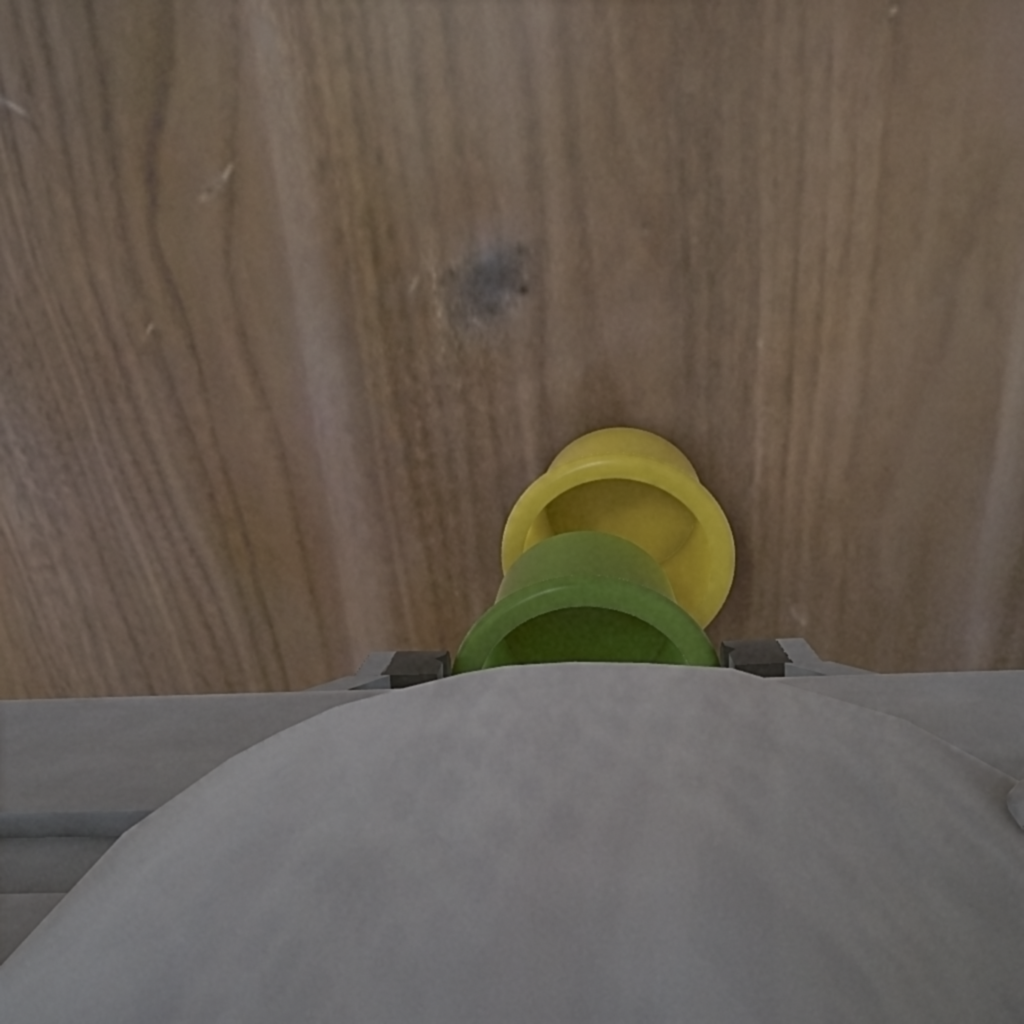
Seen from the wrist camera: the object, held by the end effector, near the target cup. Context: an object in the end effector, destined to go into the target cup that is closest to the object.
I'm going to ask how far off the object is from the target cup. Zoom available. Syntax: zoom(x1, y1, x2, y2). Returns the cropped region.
zoom(370, 340, 790, 760)
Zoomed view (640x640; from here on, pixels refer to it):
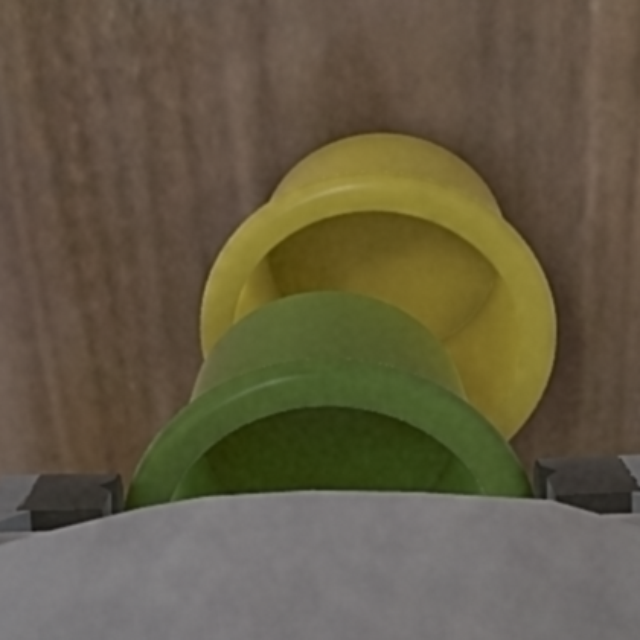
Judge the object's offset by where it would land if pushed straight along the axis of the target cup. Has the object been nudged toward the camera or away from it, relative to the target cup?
Away from it
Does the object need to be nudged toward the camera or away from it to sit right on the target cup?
Toward it
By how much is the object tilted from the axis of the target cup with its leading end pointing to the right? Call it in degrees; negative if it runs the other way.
-4
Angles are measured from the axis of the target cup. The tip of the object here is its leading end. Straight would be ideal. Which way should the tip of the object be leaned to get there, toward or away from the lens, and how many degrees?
Toward the lens, 4°
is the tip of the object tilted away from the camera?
yes
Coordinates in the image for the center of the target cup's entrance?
(375, 343)
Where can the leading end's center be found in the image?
(328, 414)
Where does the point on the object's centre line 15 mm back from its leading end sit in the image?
(328, 467)
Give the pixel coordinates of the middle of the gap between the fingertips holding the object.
(328, 522)
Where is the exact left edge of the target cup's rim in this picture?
(231, 328)
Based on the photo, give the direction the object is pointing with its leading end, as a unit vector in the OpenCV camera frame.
[0.06, -0.38, 0.92]
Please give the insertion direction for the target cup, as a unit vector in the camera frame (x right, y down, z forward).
[0.13, -0.43, 0.89]
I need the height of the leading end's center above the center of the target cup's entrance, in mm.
21 mm
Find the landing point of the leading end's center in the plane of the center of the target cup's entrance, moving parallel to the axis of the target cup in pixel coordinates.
(336, 345)
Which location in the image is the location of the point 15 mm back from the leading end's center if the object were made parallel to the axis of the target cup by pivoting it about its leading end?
(320, 473)
